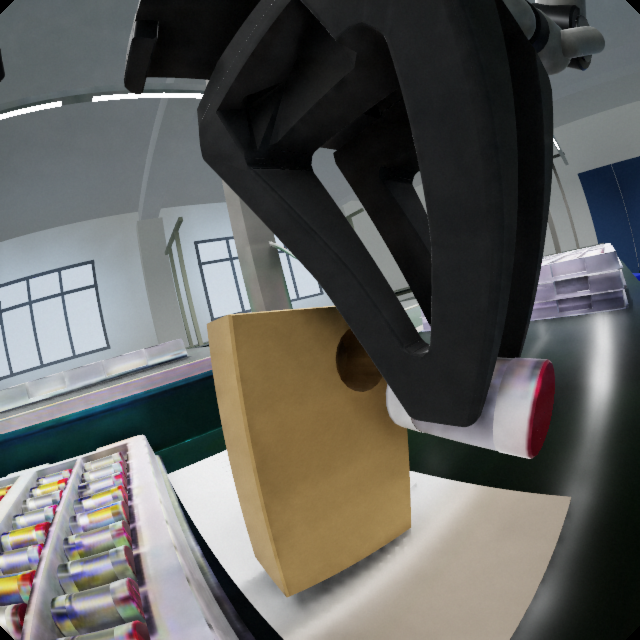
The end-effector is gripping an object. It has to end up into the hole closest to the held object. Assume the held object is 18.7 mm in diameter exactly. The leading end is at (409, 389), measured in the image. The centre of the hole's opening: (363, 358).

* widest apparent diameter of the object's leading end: 75 px
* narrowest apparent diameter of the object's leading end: 45 px
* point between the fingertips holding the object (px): (467, 400)
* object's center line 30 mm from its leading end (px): (527, 407)
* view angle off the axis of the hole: 41 degrees
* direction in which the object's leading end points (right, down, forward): [-0.57, 0.01, 0.82]
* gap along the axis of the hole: 17 mm
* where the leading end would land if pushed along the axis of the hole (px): (364, 384)
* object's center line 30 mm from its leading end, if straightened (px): (526, 396)

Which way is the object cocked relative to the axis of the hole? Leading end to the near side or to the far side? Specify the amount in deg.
near side, 3 degrees

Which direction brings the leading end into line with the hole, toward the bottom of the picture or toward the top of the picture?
up

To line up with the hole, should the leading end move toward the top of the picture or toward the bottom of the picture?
up

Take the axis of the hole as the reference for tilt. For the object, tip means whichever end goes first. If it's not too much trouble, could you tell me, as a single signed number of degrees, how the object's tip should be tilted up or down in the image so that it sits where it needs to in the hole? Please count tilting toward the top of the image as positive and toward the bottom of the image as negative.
-4°
